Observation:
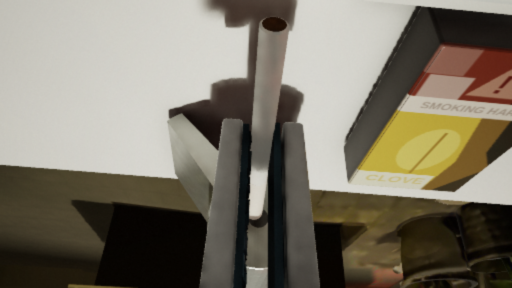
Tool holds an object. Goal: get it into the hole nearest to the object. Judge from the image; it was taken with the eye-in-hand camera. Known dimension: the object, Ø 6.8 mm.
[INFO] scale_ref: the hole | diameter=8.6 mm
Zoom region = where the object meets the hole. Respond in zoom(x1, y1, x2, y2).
zoom(210, 150, 310, 250)
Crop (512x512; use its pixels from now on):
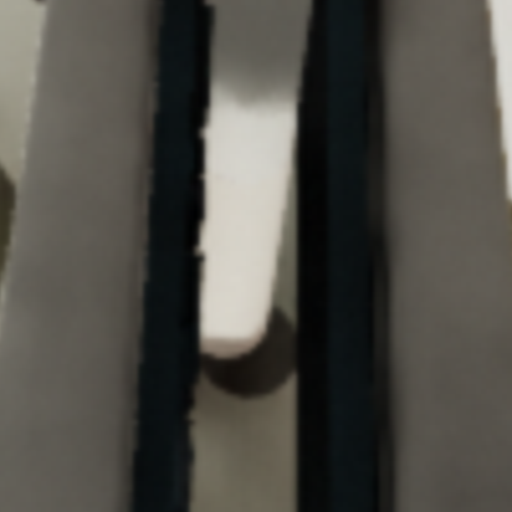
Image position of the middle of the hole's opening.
[247, 346]
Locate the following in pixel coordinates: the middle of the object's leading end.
[224, 320]
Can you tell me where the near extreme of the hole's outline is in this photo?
[232, 395]
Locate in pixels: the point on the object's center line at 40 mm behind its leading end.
[257, 22]
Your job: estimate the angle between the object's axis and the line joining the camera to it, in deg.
28°
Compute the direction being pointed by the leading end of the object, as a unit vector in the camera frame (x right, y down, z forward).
[-0.06, 0.62, 0.78]
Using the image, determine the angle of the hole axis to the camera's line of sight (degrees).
23°
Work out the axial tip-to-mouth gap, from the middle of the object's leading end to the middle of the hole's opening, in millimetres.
3.5 mm
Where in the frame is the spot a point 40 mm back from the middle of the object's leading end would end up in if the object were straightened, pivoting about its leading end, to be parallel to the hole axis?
[294, 72]
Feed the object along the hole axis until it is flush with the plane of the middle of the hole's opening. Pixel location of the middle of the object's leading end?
[219, 337]
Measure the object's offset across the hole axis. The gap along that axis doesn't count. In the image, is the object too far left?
Yes
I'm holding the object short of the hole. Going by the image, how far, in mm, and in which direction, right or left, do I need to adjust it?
2.3 mm, right
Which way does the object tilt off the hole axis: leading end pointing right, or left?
right
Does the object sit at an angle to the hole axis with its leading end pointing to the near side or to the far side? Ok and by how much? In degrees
near side, 4°
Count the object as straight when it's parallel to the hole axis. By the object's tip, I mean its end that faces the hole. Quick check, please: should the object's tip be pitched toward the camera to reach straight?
No
